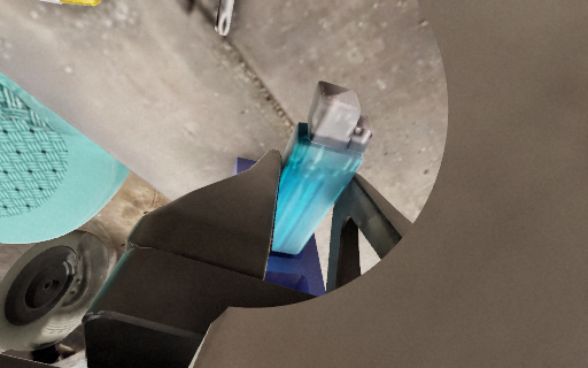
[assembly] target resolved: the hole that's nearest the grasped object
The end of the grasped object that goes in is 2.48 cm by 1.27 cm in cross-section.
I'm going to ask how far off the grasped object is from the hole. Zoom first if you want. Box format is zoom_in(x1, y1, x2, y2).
zoom_in(190, 50, 430, 290)
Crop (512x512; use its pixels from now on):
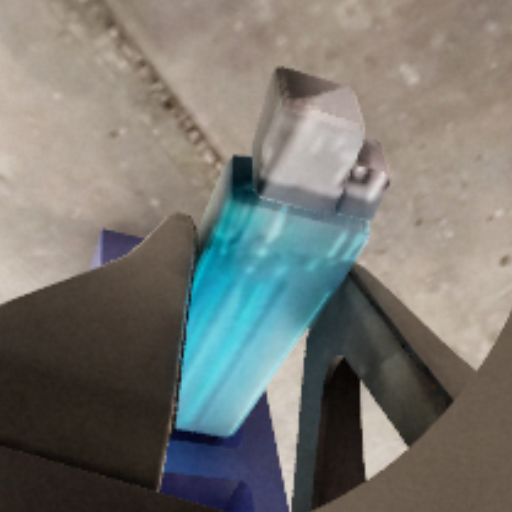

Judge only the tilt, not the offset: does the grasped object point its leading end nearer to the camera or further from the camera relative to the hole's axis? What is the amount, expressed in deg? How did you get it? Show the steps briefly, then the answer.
If it were straight, the grasped object would be seen about 44° from end-on
It's seen about 35° from end-on
Its tail end leans 44 - 35 = 9° nearer to the camera, so its leading end points further from the camera
Final answer: 9° further

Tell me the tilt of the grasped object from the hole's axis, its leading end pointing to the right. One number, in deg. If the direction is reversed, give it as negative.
0

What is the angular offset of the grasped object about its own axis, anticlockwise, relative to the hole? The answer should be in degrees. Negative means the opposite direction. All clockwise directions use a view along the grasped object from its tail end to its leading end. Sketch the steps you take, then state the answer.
Across its leading end, its midline runs from (130, 404) to (231, 419)
Matched to the hole, that would run from (130, 406) to (231, 418)
So it's rolled about 2° clockwise
Final answer: -2

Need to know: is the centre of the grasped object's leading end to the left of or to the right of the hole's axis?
left

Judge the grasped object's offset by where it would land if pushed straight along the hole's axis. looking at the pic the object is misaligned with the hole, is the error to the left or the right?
to the left

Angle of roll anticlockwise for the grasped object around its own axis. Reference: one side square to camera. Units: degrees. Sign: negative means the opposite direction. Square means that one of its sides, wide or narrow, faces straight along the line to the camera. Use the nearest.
21

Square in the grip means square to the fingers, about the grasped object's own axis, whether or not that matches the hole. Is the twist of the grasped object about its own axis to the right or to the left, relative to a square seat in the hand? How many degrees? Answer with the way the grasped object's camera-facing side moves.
9° right

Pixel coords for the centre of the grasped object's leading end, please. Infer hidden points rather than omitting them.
(181, 412)

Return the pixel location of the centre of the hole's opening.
(187, 417)

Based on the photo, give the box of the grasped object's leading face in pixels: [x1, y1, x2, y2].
[129, 388, 231, 440]

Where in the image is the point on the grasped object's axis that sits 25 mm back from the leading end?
(215, 344)

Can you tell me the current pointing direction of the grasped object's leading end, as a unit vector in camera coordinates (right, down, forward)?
[-0.30, 0.65, 0.70]

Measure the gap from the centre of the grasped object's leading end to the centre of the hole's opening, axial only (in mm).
1.1

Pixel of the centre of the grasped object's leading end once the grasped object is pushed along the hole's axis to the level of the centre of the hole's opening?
(180, 415)

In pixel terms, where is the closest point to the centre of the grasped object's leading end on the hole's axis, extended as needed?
(189, 414)

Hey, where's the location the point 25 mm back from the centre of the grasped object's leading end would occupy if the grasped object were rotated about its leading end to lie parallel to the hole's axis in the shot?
(221, 333)
